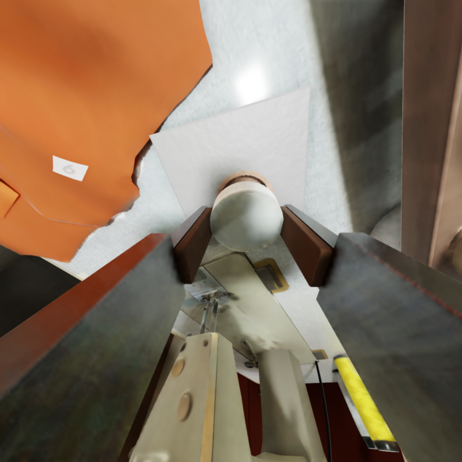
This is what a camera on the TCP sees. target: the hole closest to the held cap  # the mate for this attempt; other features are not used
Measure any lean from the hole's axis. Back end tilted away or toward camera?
away

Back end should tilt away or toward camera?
toward

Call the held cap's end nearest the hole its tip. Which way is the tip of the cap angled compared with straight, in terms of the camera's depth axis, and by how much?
Toward the camera, 6°

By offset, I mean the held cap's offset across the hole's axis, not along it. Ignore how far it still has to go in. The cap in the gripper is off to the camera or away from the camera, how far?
To the camera, 4 mm.
